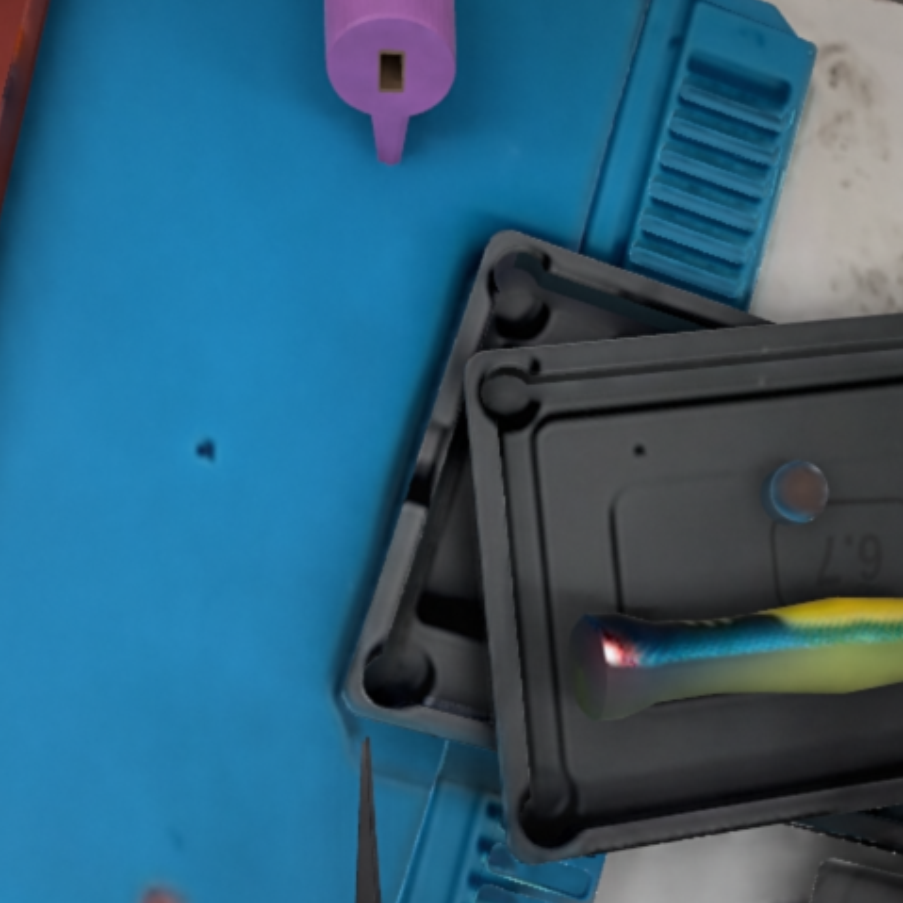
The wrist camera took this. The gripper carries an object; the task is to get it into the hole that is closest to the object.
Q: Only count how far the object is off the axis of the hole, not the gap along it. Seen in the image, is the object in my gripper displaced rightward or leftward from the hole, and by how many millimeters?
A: Leftward, 6.8 mm
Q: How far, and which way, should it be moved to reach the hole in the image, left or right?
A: 6.8 mm right
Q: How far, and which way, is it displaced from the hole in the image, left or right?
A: 6.8 mm left
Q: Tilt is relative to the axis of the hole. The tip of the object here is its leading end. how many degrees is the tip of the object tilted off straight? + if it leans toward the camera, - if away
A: +4°
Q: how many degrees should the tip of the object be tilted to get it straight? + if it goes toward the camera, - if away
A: -4°
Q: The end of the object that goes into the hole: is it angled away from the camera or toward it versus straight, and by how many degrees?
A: Toward the camera, 4°
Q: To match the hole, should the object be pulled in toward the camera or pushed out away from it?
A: Pushed out
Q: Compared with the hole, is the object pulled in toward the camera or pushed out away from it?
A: Pulled in
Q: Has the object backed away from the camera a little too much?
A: No
